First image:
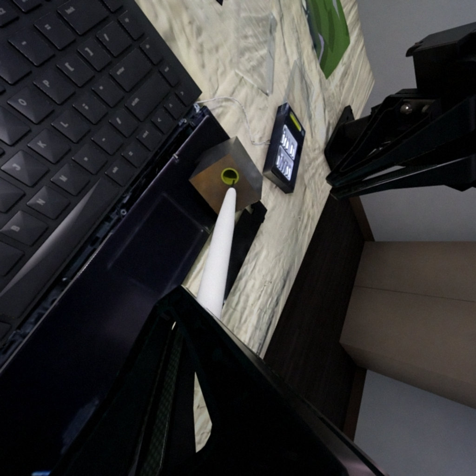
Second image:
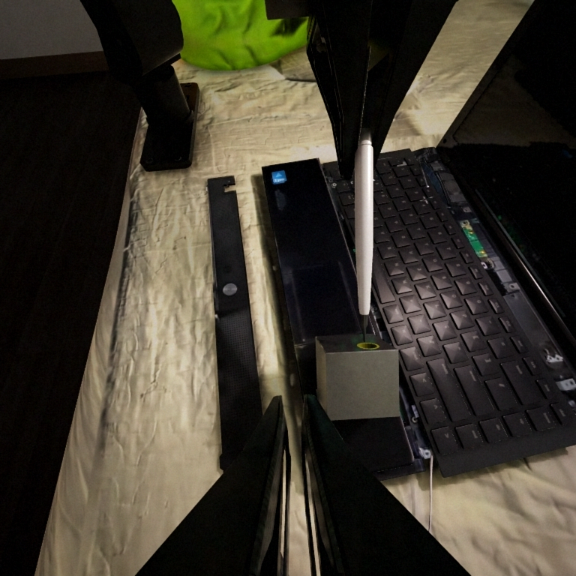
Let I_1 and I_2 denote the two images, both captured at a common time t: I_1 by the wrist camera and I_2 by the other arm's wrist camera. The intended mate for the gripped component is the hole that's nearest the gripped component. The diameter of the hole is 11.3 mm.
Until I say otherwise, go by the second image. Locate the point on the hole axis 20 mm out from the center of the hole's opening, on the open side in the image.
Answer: (367, 315)
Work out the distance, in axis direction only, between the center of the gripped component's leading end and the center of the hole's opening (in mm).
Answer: 2.6
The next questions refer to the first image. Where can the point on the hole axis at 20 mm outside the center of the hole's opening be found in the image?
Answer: (225, 188)
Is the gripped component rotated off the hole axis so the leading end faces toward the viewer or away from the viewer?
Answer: Away
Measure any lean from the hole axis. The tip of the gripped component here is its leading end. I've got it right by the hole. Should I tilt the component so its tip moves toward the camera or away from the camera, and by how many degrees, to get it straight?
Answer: Tip toward the camera, 3°
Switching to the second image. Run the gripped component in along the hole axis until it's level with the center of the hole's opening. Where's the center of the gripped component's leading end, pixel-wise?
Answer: (364, 347)
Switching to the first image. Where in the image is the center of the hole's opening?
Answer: (229, 176)
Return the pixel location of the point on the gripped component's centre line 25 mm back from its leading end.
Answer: (231, 195)
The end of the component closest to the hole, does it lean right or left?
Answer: It leans left.
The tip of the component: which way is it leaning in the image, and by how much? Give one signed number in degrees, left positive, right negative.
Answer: 2°
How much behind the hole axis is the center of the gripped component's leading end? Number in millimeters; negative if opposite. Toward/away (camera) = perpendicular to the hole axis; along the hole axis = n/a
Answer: 0.1
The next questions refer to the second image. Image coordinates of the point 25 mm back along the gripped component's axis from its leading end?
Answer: (364, 304)
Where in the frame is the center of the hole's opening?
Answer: (367, 345)
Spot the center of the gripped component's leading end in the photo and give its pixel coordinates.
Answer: (364, 343)
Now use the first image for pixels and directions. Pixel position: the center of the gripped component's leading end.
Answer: (234, 179)
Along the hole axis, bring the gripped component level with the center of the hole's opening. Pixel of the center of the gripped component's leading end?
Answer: (234, 178)
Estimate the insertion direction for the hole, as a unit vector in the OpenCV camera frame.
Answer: [0.12, -0.64, 0.76]
